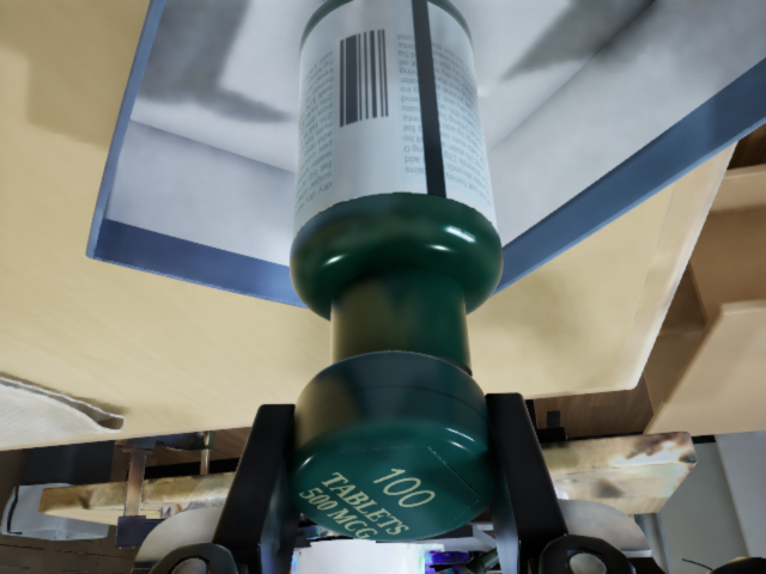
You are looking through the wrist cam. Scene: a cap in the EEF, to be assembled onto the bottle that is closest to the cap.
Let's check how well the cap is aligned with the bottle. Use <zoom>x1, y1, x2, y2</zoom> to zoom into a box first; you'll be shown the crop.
<zoom>280, 304, 550, 574</zoom>
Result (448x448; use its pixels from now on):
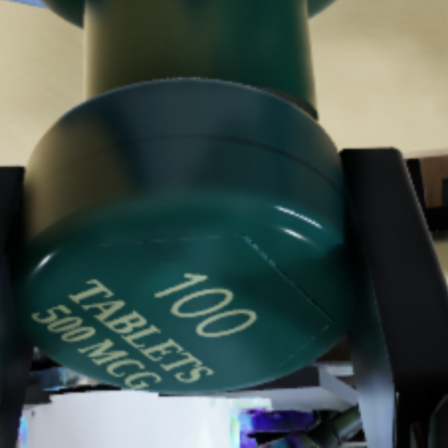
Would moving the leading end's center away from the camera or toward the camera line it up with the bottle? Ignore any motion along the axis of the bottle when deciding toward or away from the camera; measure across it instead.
away
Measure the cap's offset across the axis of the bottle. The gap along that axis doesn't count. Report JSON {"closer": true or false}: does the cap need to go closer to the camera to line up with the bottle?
{"closer": false}
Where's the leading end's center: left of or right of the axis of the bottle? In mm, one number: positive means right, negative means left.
-2.4
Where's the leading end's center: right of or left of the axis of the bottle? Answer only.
left
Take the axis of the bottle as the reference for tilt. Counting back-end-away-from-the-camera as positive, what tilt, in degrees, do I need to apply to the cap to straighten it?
21.8 degrees
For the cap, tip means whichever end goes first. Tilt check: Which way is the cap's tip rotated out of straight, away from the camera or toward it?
The tip is rotated 21.8° away from the camera.
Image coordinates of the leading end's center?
(184, 184)
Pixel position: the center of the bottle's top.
(200, 126)
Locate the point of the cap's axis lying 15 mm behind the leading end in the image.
(186, 291)
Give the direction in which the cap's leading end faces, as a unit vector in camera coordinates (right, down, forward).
[-0.01, -0.64, 0.76]
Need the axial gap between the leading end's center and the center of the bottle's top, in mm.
8.8 mm
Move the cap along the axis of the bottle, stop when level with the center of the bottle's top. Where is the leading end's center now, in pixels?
(181, 117)
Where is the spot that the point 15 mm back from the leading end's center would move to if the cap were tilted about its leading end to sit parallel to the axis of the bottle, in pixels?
(188, 310)
